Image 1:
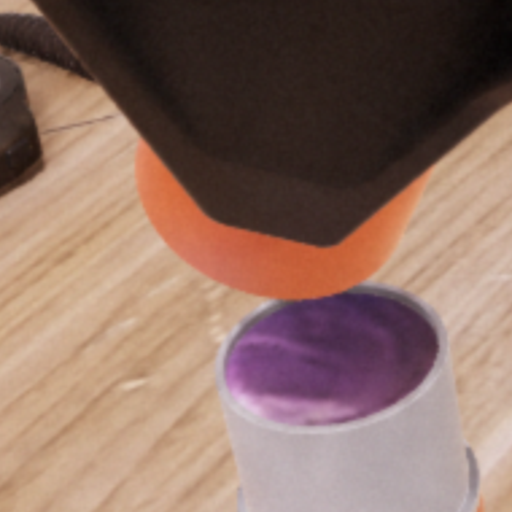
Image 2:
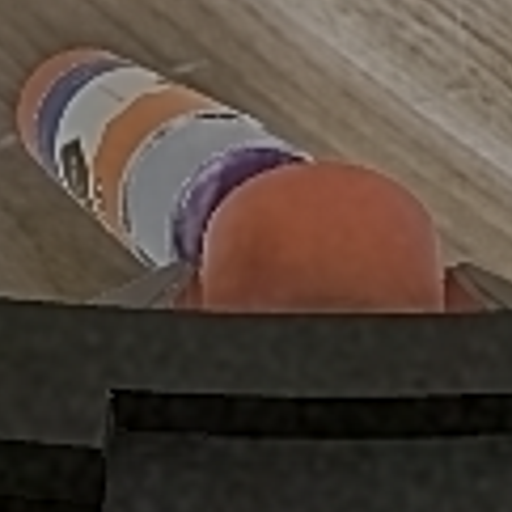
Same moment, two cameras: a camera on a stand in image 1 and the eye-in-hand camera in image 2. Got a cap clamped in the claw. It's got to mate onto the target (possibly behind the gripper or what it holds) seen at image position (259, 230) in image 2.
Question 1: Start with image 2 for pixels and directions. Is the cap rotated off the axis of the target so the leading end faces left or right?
Right

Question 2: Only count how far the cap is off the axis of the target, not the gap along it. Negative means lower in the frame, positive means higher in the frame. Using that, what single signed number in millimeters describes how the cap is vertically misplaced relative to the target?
+2.2 mm

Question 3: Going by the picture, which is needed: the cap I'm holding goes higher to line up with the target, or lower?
lower

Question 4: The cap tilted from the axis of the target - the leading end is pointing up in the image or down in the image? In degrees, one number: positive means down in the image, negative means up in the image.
-22

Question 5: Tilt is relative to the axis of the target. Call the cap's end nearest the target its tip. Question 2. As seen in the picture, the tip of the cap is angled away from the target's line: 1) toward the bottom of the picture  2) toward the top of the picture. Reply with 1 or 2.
2
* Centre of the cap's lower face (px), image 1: (273, 180)
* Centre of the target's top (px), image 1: (330, 350)
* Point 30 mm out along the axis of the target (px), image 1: (280, 100)
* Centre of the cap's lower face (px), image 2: (321, 252)
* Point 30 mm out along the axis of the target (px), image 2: (351, 287)
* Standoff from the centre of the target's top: 21.5 mm
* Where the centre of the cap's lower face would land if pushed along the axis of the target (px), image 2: (257, 214)
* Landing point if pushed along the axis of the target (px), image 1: (309, 353)
